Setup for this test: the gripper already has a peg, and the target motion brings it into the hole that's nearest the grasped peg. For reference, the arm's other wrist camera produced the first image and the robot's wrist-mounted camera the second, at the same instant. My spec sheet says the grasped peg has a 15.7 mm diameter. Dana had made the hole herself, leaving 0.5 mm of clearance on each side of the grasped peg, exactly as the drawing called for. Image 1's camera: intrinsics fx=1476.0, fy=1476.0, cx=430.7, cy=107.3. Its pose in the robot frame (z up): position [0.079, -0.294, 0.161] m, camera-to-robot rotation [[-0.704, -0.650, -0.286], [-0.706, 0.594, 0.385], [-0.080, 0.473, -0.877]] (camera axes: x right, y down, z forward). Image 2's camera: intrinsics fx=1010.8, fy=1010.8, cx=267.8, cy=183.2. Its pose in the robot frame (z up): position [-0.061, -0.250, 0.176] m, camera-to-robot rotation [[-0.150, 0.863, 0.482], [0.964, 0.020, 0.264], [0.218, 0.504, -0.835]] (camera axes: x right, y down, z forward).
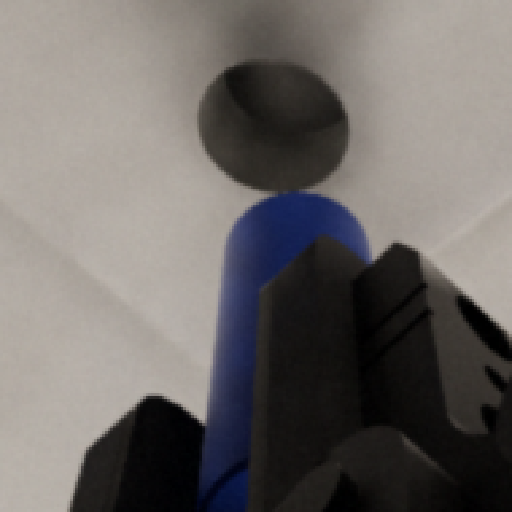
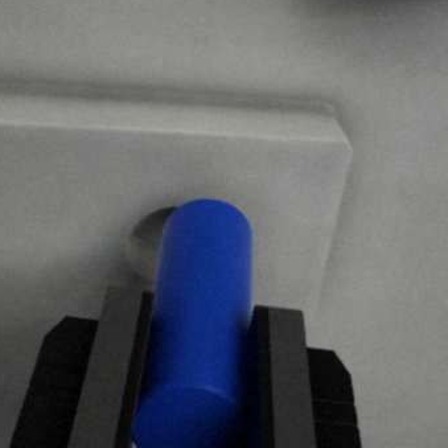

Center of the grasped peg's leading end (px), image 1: [297, 257]
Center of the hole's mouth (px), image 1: [272, 128]
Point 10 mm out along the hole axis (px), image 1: [256, 174]
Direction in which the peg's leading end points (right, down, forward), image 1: [-0.09, -0.34, 0.94]
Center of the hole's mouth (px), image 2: [172, 245]
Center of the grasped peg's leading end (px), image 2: [207, 236]
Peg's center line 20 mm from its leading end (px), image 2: [201, 303]
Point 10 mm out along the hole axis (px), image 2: [180, 276]
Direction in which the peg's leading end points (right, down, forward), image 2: [0.00, -0.48, 0.88]
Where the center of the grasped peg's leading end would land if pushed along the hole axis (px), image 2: [197, 202]
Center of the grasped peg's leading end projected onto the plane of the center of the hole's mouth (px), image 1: [313, 201]
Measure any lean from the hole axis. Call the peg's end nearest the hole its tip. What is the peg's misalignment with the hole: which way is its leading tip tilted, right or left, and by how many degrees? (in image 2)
Right, 12 degrees
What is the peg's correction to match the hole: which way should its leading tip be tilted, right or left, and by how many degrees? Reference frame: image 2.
Left, 12 degrees
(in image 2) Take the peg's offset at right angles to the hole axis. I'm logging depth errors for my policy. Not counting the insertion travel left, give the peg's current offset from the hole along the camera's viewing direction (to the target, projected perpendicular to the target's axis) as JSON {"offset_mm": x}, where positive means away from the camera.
{"offset_mm": -7.9}
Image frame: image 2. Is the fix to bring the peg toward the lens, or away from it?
Away from the lens, 7.9 mm.
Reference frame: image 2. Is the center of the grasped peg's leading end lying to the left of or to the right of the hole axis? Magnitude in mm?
6.6 mm right
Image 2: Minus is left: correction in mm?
-6.6 mm
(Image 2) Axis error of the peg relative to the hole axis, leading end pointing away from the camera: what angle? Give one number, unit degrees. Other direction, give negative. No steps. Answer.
5
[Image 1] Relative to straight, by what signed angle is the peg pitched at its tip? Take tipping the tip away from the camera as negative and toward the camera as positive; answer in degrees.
-11°
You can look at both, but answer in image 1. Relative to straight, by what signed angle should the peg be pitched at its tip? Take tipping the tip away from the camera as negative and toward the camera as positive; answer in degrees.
+11°
